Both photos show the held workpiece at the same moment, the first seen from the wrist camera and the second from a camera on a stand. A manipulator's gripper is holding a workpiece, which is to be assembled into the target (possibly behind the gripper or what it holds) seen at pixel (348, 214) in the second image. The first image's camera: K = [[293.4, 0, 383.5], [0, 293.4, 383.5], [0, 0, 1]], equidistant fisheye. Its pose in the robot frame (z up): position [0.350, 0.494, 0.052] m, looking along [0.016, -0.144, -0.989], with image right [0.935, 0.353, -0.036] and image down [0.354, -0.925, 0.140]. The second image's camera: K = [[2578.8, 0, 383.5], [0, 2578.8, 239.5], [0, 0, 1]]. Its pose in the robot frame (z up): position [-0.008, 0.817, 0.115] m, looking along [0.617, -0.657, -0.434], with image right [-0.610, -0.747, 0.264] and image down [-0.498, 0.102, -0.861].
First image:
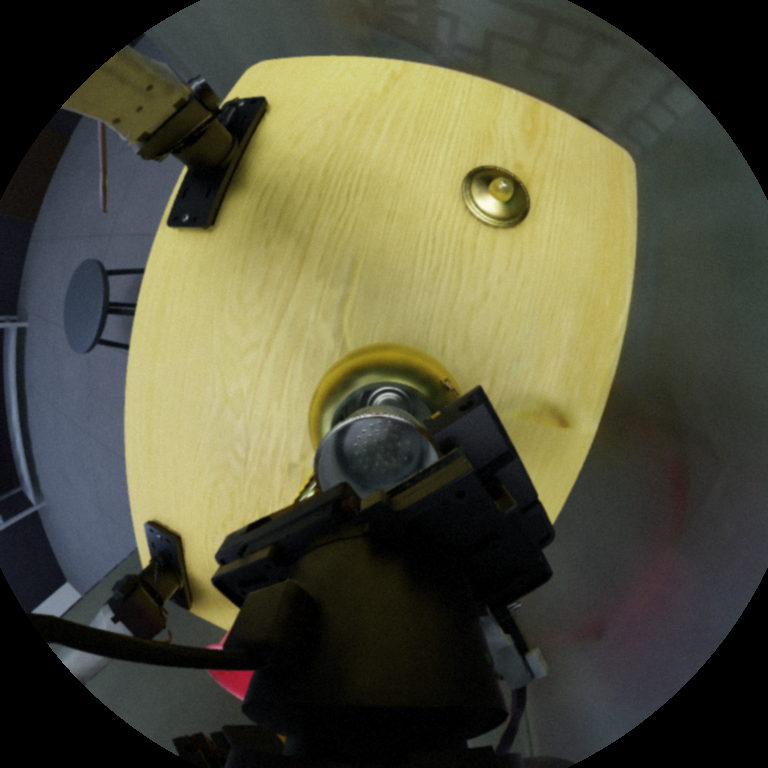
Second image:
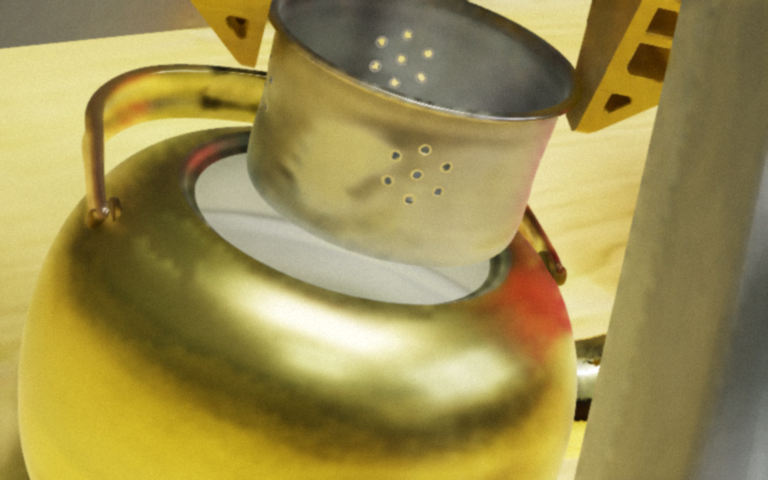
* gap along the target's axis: 2 mm
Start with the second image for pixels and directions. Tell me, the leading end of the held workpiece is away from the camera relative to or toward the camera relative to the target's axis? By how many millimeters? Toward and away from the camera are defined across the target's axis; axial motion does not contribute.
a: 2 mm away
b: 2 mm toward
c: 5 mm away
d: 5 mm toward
c
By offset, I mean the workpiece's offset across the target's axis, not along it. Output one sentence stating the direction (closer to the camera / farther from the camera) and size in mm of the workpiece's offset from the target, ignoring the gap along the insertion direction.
The workpiece is 5 mm farther from the camera.
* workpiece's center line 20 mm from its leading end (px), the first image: [380, 460]
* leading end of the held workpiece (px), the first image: [381, 449]
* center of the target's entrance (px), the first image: [386, 439]
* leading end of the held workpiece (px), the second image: [377, 206]
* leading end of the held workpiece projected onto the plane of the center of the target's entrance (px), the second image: [375, 212]
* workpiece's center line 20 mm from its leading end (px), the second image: [399, 130]
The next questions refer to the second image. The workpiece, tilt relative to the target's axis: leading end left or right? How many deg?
0°
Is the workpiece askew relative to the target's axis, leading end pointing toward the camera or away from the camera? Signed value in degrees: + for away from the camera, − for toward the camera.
0
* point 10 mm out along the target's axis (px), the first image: [386, 443]
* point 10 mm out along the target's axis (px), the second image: [359, 176]
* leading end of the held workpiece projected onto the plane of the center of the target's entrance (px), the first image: [381, 448]
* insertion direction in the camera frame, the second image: [-0.26, 0.86, 0.43]
